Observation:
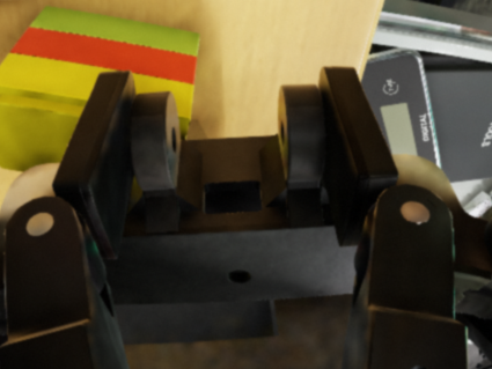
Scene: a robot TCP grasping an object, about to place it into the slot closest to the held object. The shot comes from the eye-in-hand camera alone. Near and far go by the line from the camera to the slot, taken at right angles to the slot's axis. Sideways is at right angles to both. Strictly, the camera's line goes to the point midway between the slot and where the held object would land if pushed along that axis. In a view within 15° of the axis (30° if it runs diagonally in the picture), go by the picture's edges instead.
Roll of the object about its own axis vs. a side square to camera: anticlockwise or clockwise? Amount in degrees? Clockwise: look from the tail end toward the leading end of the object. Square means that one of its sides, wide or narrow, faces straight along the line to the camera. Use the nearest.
2 degrees clockwise
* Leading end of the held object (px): (238, 254)
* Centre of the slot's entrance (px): (150, 293)
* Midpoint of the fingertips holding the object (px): (227, 91)
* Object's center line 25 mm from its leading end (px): (232, 196)
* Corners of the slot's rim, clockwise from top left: (50, 254), (266, 240), (278, 335), (31, 346)
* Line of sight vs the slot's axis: 35 degrees
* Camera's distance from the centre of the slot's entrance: 14.8 cm
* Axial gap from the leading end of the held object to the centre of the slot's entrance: 1.11 cm
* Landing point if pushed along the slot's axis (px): (241, 275)
